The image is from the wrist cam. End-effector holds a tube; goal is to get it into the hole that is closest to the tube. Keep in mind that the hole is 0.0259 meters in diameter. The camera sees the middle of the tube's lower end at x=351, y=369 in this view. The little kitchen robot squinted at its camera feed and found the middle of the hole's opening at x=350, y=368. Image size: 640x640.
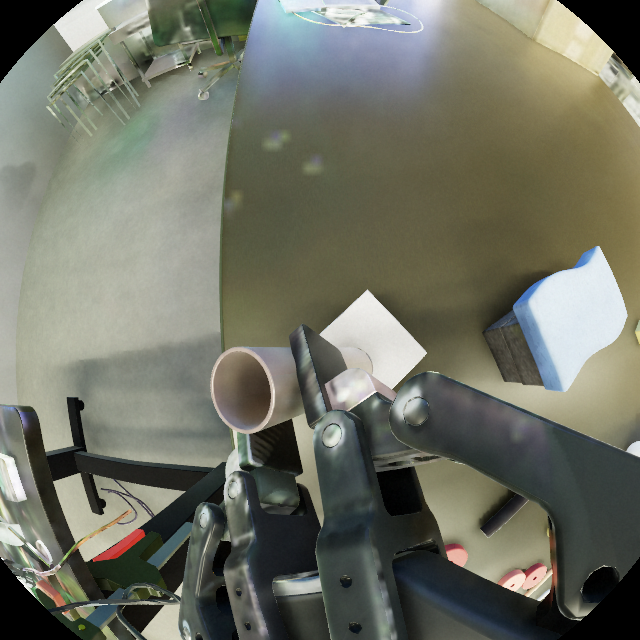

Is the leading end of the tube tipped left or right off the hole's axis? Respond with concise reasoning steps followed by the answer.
Leading end at x=351, y=369
50 mm back along its center line: x=307, y=378
If it were straight, that would be at x=360, y=371
The difference has a component of 52.9 px left
At about 2.61 px/mm, that's 52.9 / 2.61 = 20.3 mm
Its tail end leans asin(20.3 / 50) = 24° that way, so its leading end points right
=> right

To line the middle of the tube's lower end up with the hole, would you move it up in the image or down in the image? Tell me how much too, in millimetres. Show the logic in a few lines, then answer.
Leading end at x=351, y=369, hole at x=350, y=368
Gap along the axis ≈ 4.9 mm
Pushed straight in, it lands at x=350, y=369
Its miss has a component of 0.4 px down in the image
Scale that way ≈ 1.73 px/mm
Offset = 0.4 / 1.73 = 0.2 mm
=> 0.2 mm up

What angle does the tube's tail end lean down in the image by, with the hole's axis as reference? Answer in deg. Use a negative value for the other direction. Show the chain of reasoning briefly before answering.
Leading end at x=351, y=369
50 mm back along its center line: x=307, y=378
If it were straight, that would be at x=360, y=371
The difference has a component of 6.9 px down in the image
At about 2.59 px/mm, that's 6.9 / 2.59 = 2.7 mm
Its tail end leans asin(2.7 / 50) = 3° that way, so its leading end points up in the image
=> 3

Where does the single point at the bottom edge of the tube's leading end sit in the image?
x=351, y=390

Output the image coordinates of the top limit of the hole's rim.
x=350, y=346

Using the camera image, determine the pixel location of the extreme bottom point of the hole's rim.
x=350, y=391

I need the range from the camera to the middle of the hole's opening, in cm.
15.9 cm
